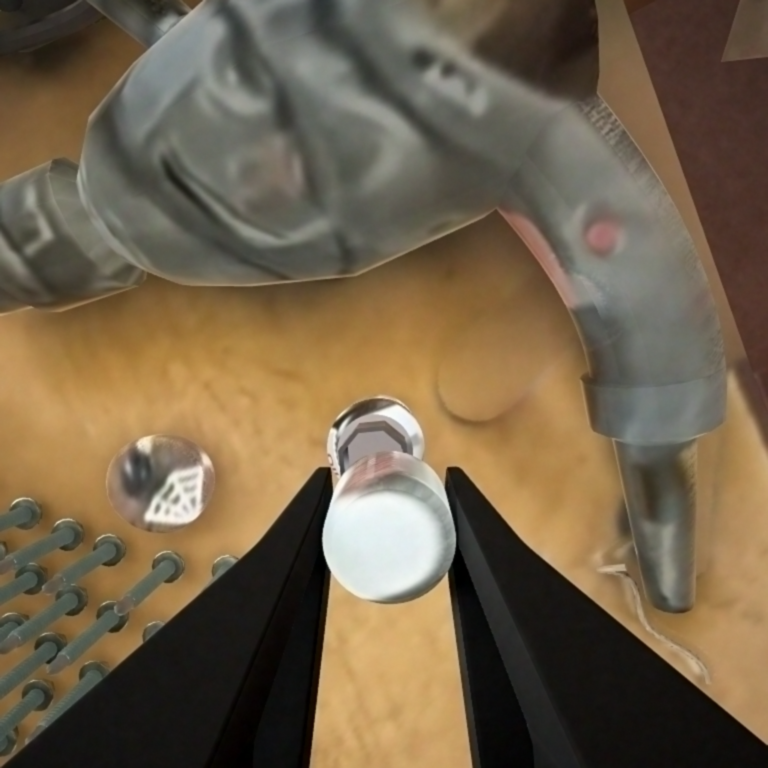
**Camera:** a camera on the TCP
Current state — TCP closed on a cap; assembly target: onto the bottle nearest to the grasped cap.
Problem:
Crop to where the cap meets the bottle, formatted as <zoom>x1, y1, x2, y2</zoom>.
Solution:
<zoom>310, 380, 540, 610</zoom>
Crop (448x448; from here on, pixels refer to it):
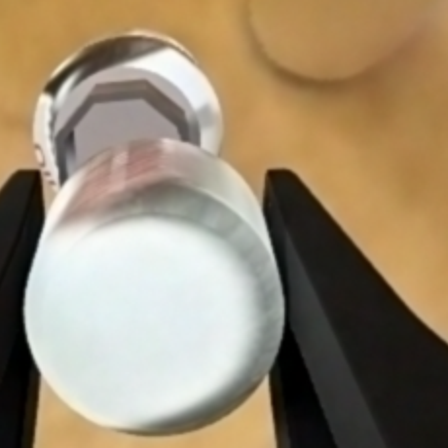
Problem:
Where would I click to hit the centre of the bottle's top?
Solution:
(124, 158)
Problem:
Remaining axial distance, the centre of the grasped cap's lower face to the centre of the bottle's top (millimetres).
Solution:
Can't tell exactly when looking along the axis: about 24 to 39 mm. A look from the side would settle it.
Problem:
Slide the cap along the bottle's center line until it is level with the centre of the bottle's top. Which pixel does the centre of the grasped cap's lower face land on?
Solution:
(154, 194)
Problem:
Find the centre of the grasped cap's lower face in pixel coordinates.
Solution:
(155, 248)
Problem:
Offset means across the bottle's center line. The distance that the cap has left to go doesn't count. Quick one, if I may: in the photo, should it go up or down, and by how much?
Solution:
Up, 5 mm
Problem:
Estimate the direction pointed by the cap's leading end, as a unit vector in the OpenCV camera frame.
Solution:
[0.02, -0.09, 1.00]
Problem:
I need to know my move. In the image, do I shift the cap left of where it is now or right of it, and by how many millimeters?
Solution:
Left of it, 5 mm
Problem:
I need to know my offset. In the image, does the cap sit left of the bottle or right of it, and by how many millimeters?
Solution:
Right of it, 5 mm
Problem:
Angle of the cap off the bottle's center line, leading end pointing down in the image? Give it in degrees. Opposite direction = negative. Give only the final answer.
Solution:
-4
